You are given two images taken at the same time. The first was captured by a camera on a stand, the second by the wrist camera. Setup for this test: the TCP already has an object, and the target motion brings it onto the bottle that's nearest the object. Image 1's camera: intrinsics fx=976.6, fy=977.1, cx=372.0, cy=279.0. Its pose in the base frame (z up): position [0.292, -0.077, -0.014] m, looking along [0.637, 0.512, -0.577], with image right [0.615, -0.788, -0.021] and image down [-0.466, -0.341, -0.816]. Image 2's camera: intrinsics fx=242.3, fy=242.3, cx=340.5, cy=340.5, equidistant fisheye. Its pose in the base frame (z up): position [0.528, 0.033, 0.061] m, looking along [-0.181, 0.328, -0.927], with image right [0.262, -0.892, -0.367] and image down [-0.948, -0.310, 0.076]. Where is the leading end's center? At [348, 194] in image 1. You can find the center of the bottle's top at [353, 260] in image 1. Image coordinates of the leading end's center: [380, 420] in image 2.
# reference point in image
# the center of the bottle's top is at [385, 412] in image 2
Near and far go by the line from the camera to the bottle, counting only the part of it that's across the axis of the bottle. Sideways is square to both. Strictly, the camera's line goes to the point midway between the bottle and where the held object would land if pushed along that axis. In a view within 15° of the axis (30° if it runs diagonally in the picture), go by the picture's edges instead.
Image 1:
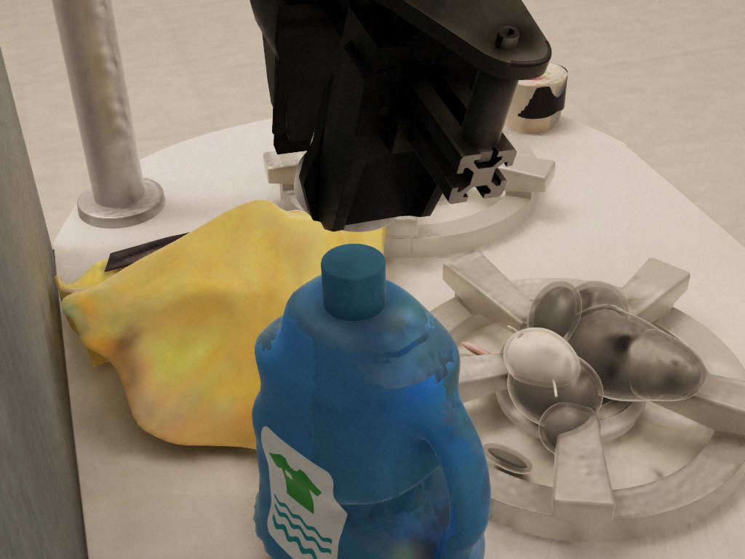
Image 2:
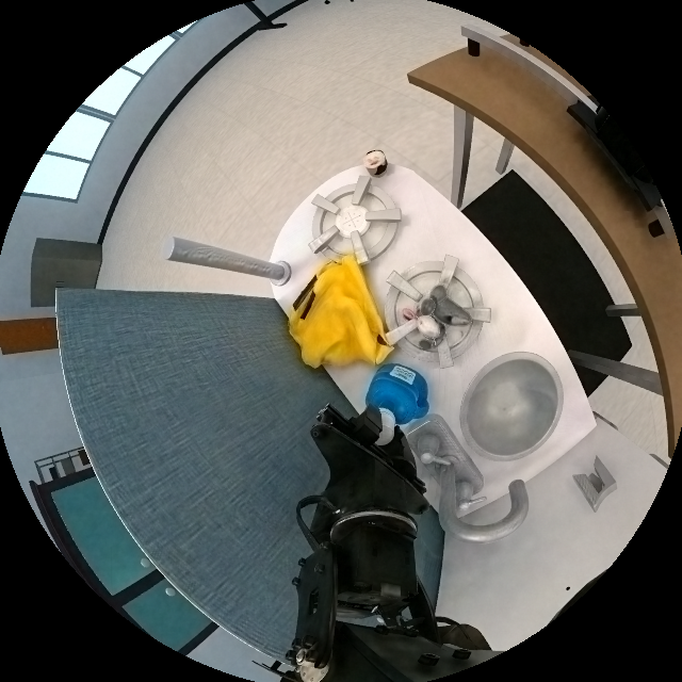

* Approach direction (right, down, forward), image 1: [0.02, 0.82, 0.58]
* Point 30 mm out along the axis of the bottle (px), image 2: [377, 425]
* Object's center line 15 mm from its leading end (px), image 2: [381, 429]
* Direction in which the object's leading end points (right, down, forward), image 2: [0.11, -0.18, 0.98]
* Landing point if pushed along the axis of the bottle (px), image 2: [384, 413]
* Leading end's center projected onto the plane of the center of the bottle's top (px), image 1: [351, 262]
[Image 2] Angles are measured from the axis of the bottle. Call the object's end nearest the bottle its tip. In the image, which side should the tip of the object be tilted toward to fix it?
Right
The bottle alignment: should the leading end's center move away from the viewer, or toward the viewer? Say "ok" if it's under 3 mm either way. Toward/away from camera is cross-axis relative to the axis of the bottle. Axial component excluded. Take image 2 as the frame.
ok
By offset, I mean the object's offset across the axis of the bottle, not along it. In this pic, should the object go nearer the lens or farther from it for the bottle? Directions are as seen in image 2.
Nearer
